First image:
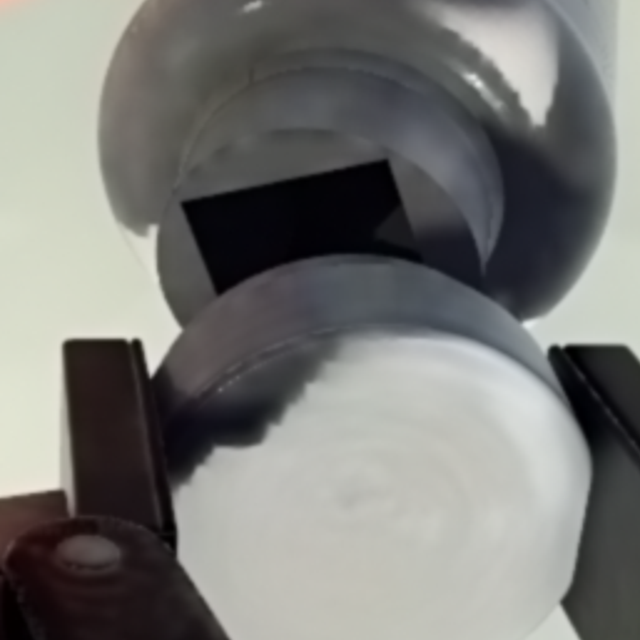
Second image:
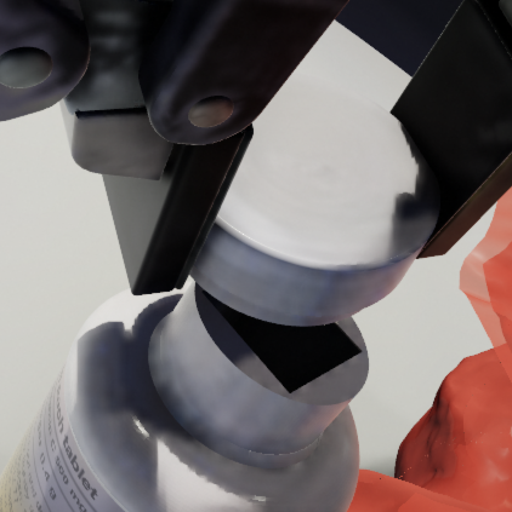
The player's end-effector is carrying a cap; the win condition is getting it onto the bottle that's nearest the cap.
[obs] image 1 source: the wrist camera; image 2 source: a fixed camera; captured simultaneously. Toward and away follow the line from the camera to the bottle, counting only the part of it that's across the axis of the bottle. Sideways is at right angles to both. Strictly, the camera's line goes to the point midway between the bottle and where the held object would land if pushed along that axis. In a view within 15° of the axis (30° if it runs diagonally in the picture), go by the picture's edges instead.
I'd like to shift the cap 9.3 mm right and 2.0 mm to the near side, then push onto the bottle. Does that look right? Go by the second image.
No. Swing the cap's tail end 7 deg right and 15 deg to the far side, pivoting on its leading end. Then make that move, and guide it straight on.
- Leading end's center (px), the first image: (338, 424)
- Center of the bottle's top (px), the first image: (314, 272)
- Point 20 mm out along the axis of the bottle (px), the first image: (280, 392)
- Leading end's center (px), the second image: (278, 228)
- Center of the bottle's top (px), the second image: (284, 322)
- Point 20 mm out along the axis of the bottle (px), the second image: (351, 234)
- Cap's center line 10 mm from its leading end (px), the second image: (297, 184)
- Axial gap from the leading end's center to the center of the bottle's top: 12.4 mm
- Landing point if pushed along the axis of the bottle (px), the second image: (241, 281)
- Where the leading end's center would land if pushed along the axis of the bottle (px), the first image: (355, 349)

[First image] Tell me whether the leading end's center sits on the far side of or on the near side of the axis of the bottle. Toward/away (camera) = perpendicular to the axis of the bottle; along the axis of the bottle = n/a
Far side

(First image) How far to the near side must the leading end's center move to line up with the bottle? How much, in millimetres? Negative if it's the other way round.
+7.6
